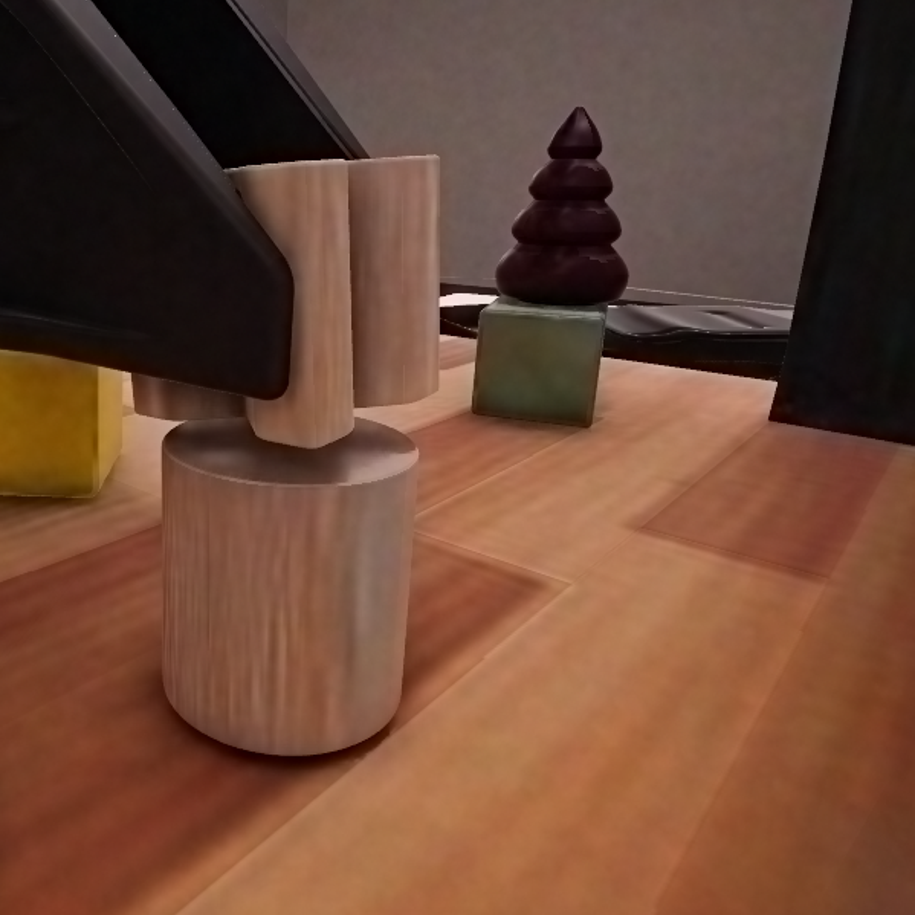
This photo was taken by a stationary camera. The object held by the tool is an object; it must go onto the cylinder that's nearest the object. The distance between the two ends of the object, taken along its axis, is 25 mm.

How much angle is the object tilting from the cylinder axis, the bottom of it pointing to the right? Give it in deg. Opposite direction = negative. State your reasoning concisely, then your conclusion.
Bottom at (287, 402)
20 mm back along its center line: (278, 216)
If it were straight, that would be at (293, 216)
The difference has a component of 14.9 px to the left
At about 9.65 px/mm, that's 14.9 / 9.65 = 1.5 mm
Its top leans asin(1.5 / 20) = 4° that way, so its bottom points to the right
Final answer: 4

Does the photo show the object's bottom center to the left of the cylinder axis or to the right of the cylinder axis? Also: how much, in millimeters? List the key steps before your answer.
Bottom at (287, 402), cylinder at (288, 440)
Gap along the axis ≈ 4.2 mm
Pushed straight on, it lands at (285, 438)
Its miss has a component of 2.7 px to the left
Scale that way ≈ 9.03 px/mm
Offset = 2.7 / 9.03 = 0.3 mm
Final answer: Left, 0.3 mm

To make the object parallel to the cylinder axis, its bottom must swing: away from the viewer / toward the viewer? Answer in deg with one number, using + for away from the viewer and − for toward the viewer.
-1
